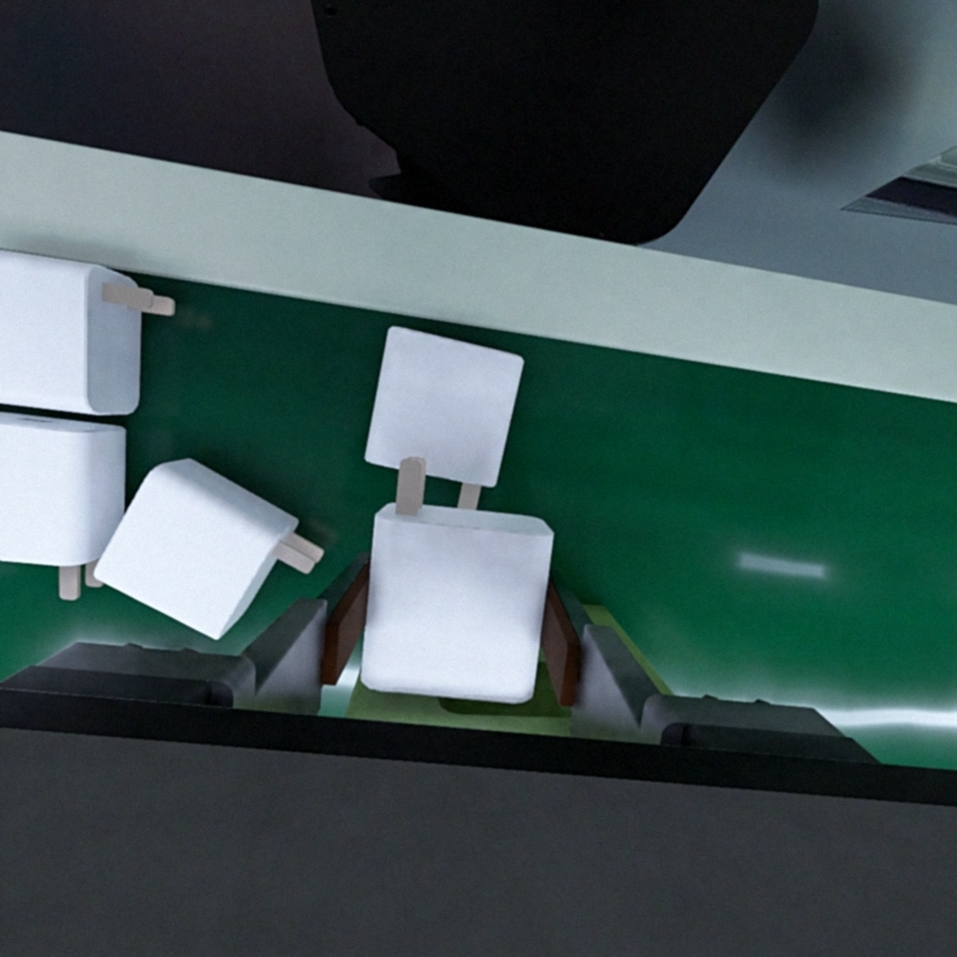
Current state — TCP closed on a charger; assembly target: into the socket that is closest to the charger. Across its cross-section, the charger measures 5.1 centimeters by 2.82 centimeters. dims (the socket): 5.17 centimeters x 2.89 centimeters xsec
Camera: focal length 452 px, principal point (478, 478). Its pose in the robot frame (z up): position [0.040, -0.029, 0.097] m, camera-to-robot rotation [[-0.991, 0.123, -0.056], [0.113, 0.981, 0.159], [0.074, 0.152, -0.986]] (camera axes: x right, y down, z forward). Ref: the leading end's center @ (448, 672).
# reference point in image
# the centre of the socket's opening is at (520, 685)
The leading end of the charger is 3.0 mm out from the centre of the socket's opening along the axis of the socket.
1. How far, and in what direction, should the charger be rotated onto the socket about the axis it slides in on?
3.1 degrees counterclockwise
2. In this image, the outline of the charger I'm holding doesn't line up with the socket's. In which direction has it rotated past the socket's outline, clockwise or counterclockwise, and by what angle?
Clockwise, 3.1°.
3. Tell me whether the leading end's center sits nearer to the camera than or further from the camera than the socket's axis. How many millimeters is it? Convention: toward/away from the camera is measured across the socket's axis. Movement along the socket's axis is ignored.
2.3 mm nearer
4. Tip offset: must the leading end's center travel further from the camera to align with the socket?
Yes
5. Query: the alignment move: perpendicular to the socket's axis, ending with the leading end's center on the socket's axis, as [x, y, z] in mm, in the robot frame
[-22.4, 4.5, 0.9]
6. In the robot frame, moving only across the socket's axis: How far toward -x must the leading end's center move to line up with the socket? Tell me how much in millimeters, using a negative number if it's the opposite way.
22.4
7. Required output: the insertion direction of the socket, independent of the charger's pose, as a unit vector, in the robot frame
[0.20, 0.98, 0.00]
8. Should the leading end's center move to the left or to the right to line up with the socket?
Right
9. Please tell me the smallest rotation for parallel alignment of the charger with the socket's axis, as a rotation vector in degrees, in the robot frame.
[-3, 1, 2]
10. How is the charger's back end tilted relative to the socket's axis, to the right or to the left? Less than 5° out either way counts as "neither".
neither
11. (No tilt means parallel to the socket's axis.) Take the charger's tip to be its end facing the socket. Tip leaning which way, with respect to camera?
Toward the camera.
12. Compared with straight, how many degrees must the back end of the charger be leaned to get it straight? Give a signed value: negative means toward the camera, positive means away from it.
-3.0°
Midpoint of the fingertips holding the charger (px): (457, 586)
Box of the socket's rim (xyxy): [437, 657, 617, 719]
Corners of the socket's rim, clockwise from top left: (438, 657), (586, 663), (617, 719), (437, 714)
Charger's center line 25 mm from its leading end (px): (456, 595)
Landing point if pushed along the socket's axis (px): (447, 681)
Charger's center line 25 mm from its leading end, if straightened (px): (454, 596)
